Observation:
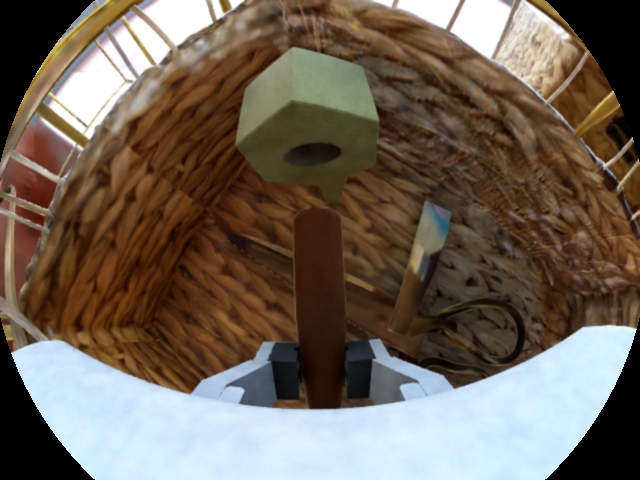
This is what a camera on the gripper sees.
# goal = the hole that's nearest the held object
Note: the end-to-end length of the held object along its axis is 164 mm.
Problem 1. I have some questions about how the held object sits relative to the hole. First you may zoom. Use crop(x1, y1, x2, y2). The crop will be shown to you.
crop(180, 60, 510, 390)
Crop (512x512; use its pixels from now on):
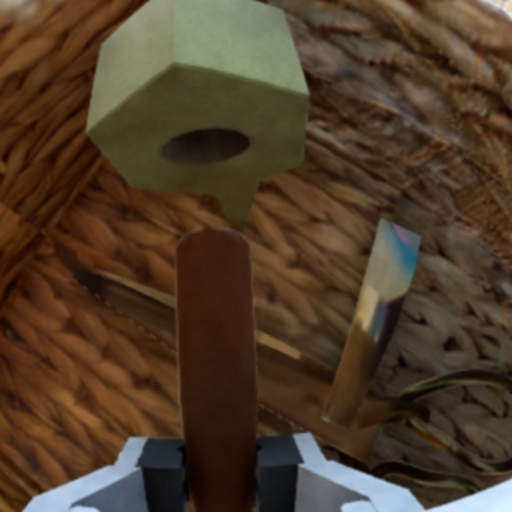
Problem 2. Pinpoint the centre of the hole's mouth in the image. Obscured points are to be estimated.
[204, 147]
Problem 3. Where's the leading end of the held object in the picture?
[211, 230]
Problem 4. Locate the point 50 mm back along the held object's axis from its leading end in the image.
[219, 442]
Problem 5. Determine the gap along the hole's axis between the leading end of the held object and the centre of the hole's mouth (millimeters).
25 mm
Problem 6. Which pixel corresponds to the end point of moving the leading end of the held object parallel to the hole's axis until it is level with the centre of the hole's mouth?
[205, 137]
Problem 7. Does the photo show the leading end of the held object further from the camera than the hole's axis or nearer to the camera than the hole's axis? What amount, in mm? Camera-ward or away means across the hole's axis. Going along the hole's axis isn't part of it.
Nearer, 4 mm
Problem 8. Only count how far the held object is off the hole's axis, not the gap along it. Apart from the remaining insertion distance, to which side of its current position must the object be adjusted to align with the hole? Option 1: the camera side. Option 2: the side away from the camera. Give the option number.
2
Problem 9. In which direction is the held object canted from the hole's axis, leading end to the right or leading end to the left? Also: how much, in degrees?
Right, 2°
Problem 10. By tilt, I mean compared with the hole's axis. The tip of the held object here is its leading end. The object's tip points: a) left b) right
b
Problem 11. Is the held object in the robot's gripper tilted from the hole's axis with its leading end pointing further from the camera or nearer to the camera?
Nearer
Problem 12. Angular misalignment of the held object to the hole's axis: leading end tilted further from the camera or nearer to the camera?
Nearer
